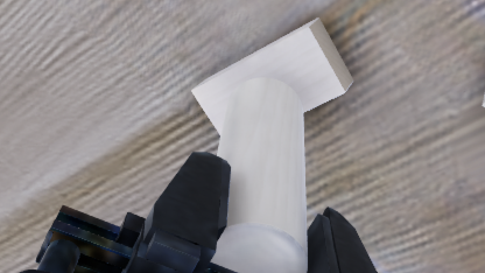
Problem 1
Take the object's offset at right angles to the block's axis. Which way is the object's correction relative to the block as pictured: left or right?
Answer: Left
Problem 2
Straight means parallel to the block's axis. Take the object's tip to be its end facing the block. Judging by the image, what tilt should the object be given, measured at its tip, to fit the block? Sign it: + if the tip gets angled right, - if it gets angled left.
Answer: 18°
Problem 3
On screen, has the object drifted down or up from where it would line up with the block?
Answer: Down
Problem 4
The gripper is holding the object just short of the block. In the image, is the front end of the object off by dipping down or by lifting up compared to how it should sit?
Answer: up
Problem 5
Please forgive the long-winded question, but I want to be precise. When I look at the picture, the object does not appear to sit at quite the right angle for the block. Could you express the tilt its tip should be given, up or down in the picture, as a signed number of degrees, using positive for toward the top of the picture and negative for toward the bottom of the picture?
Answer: -5°
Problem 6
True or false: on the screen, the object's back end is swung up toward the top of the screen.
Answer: False
